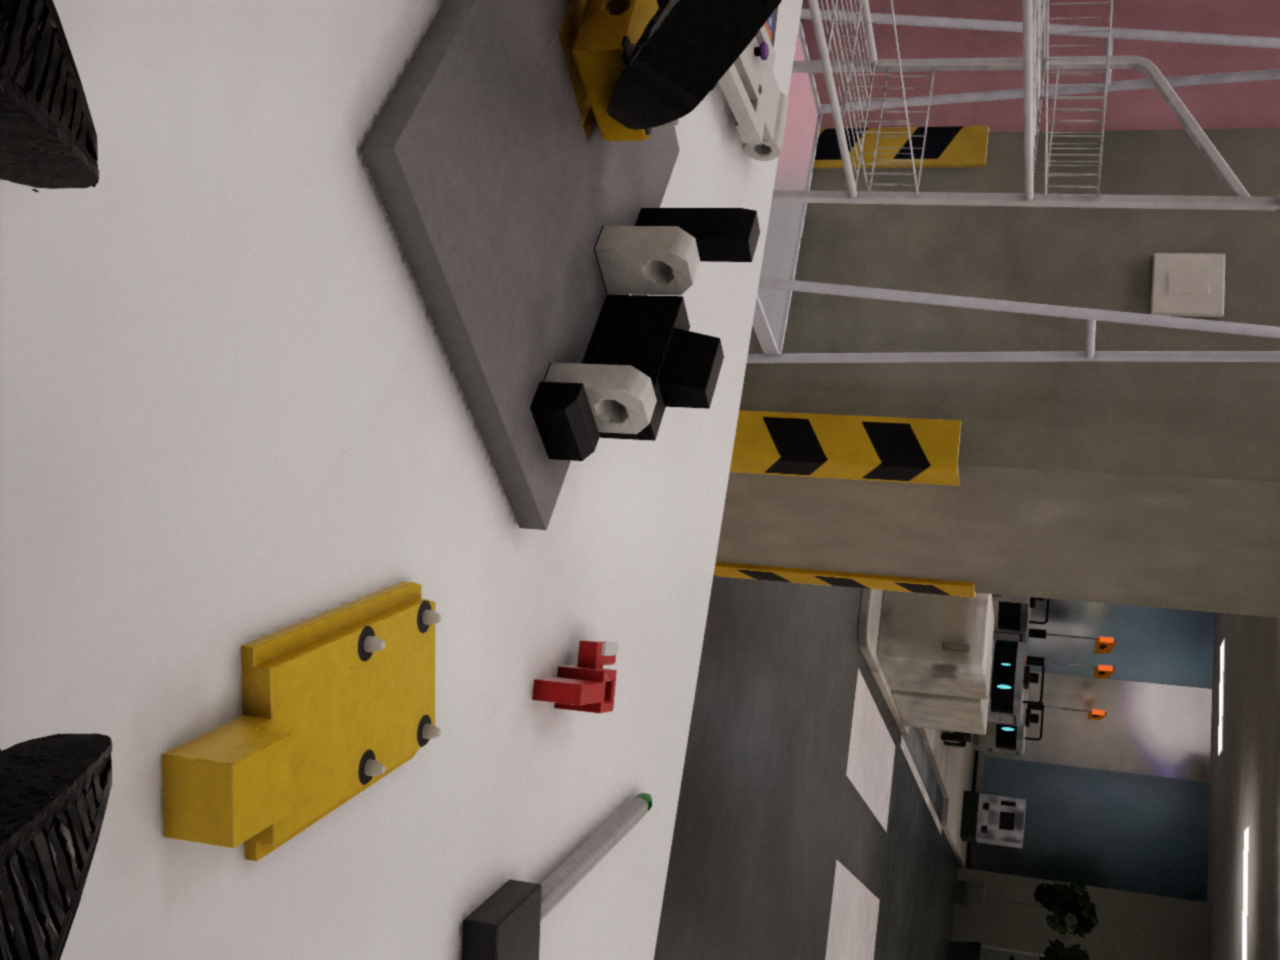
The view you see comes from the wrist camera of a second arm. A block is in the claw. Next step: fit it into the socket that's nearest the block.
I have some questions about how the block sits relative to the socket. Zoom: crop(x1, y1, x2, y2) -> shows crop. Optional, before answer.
crop(480, 0, 700, 220)
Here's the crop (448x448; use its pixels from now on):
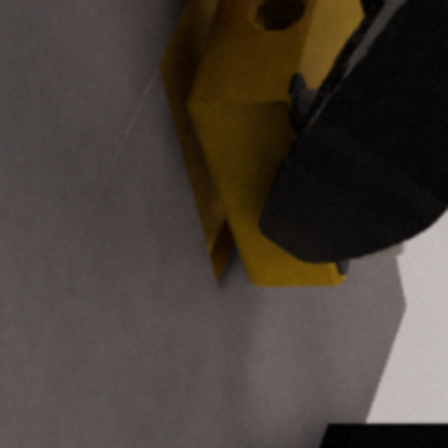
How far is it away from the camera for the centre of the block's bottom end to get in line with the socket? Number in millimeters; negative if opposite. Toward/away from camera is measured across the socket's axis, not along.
-0.6
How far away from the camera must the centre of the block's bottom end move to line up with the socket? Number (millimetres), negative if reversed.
-0.6
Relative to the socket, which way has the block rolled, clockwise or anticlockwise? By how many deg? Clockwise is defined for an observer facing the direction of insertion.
11° anticlockwise
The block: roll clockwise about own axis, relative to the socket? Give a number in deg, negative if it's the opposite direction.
-11
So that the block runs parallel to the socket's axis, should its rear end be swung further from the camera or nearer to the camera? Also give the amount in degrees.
0°
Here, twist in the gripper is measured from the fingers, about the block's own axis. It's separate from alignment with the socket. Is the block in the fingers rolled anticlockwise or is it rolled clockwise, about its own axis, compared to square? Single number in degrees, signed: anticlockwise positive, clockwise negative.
12
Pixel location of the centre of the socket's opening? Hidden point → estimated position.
(225, 106)
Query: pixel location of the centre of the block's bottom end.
(244, 107)
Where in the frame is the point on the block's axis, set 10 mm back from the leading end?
(295, 105)
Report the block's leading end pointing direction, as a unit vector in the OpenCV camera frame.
[-0.95, -0.06, 0.29]
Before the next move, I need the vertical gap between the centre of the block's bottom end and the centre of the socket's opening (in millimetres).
3.5
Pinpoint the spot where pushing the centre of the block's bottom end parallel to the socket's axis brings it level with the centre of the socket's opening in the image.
(226, 107)
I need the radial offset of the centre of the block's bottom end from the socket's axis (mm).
0.7
